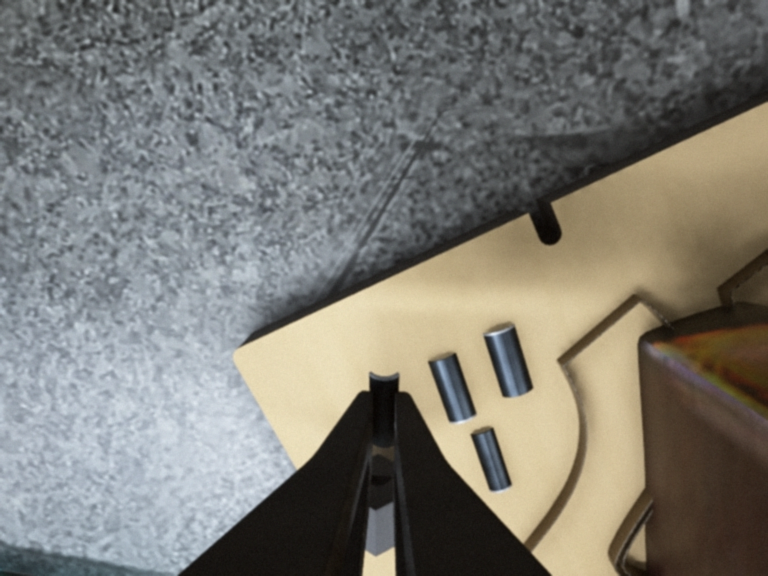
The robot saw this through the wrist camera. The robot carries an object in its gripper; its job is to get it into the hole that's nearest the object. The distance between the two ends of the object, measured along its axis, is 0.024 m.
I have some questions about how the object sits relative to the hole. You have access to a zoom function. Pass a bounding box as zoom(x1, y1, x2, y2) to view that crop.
zoom(290, 320, 470, 500)
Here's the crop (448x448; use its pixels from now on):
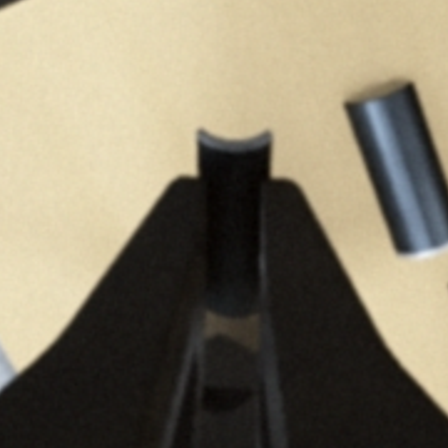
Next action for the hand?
Move the object 1.8 mm to the left and 4.4 mm nearer to the camera. Then slide it straight in.
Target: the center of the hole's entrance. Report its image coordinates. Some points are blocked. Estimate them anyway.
(216, 399)
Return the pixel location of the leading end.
(233, 309)
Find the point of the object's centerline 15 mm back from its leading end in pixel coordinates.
(234, 206)
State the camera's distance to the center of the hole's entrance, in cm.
13.1 cm
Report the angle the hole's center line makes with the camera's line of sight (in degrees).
34
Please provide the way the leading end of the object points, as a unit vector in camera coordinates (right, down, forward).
[0.00, 0.82, 0.57]
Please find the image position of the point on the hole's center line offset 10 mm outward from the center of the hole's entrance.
(215, 337)
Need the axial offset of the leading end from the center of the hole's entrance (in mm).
8.3
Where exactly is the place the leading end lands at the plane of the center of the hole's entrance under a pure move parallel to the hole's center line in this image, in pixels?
(233, 361)
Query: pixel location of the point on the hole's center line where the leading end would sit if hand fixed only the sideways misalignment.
(215, 347)
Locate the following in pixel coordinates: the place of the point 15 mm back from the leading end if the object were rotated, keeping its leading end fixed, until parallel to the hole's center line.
(234, 205)
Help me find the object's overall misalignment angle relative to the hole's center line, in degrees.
1
